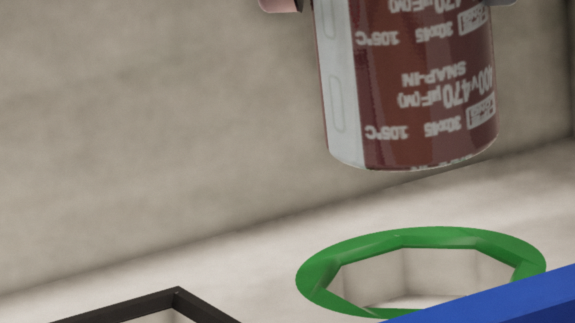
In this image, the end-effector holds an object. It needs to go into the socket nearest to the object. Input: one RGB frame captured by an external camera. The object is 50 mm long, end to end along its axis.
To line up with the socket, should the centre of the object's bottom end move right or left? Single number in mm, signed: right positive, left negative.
0
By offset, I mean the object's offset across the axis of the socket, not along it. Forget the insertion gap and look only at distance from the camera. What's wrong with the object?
Too far from the camera.
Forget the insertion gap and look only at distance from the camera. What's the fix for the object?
Move it toward the camera.
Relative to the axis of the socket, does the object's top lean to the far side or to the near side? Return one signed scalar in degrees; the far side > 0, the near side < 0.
-2
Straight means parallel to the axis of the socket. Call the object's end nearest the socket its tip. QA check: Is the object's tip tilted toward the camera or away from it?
The tip is tilted 2° away from the camera.
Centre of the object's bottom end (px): [413, 142]
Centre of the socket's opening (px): [419, 271]
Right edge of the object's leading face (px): [500, 133]
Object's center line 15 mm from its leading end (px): [405, 61]
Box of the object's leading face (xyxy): [326, 110, 500, 175]
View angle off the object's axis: 69°
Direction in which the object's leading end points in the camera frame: [0.12, 0.92, 0.38]
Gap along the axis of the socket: 23 mm
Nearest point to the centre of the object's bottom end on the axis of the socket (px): [411, 149]
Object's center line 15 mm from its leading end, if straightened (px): [407, 59]
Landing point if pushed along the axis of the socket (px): [421, 262]
